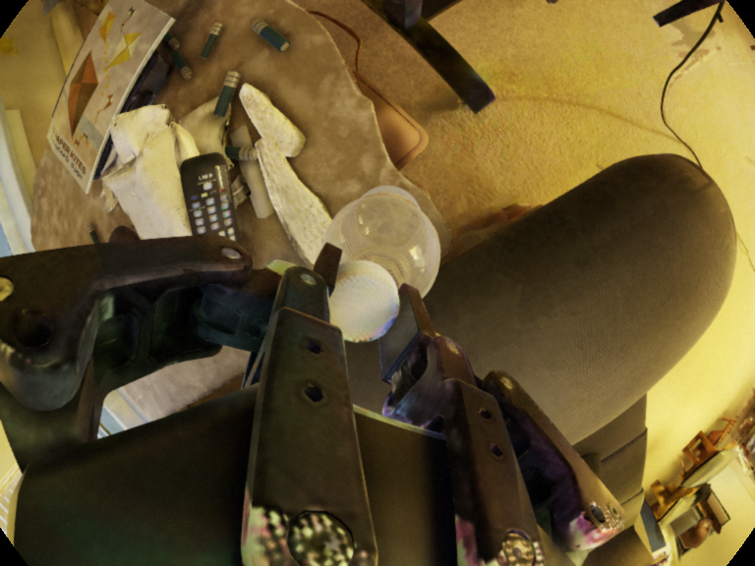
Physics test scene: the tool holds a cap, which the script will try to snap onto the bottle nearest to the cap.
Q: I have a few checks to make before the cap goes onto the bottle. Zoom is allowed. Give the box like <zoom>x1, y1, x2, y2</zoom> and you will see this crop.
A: <zoom>290, 200, 440, 350</zoom>
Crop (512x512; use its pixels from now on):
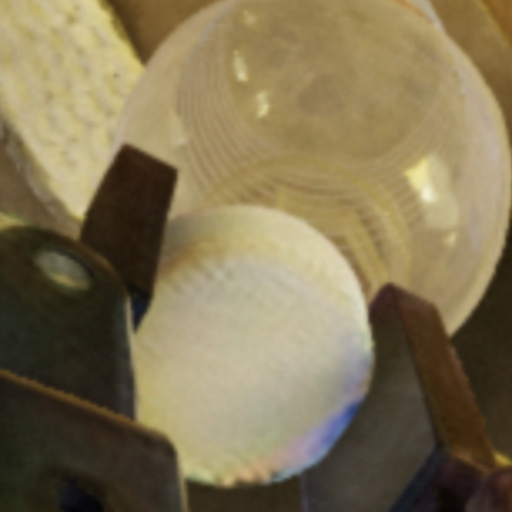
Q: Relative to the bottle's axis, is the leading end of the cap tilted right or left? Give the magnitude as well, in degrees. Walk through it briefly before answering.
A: Leading end at x=234, y=329
10 mm back along its center line: x=234, y=371
If it were straight, that would be at x=223, y=369
The difference has a component of 11.4 px right
At about 9.83 px/mm, that's 11.4 / 9.83 = 1.2 mm
Its rear end leans asin(1.2 / 10) = 7° that way, so its leading end points left
So: left, 7°
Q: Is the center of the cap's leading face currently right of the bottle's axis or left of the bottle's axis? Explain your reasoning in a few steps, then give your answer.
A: Leading end at x=234, y=329, bottle at x=287, y=300
Gap along the axis ≈ 9.7 mm
Pushed straight on, it lands at x=244, y=296
Its miss has a component of 43.1 px left
Scale that way ≈ 8.43 px/mm
Offset = 43.1 / 8.43 = 5.1 mm
So: left
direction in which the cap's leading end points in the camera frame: [-0.05, -0.38, 0.92]
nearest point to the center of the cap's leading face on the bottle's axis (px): x=281, y=334
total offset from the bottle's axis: 5.2 mm
